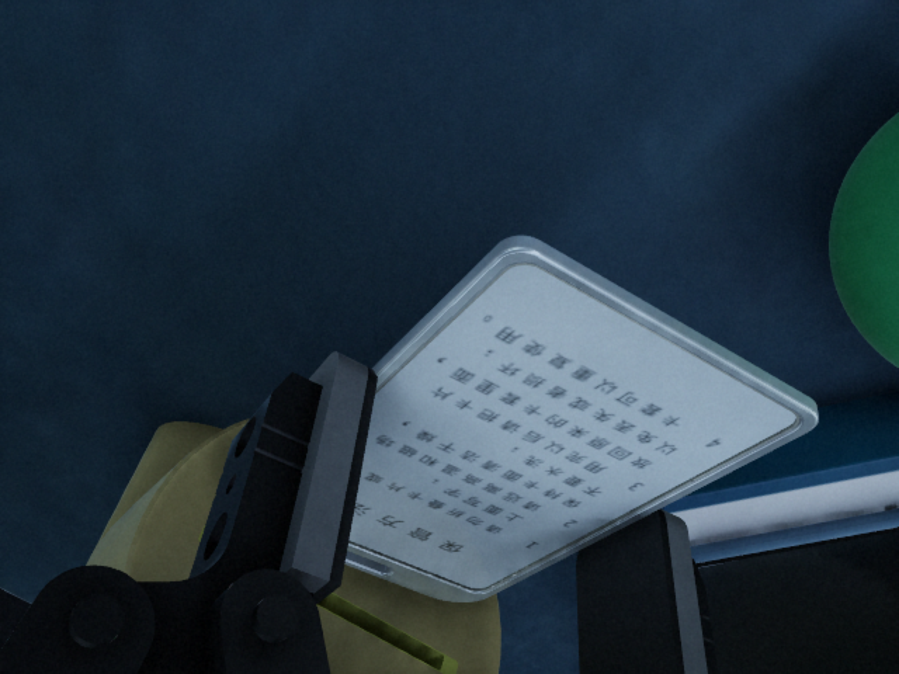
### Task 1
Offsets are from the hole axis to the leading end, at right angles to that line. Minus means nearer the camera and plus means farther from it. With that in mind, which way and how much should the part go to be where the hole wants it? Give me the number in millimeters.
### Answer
-3.0 mm
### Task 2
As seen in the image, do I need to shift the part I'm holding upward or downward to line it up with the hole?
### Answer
downward
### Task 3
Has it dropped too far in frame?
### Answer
No
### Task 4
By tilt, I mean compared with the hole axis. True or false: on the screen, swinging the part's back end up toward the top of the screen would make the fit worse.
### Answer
True
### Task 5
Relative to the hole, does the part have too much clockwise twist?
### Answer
No.
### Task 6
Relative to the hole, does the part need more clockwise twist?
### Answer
Yes.
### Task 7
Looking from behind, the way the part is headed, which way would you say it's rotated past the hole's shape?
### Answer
Counterclockwise.
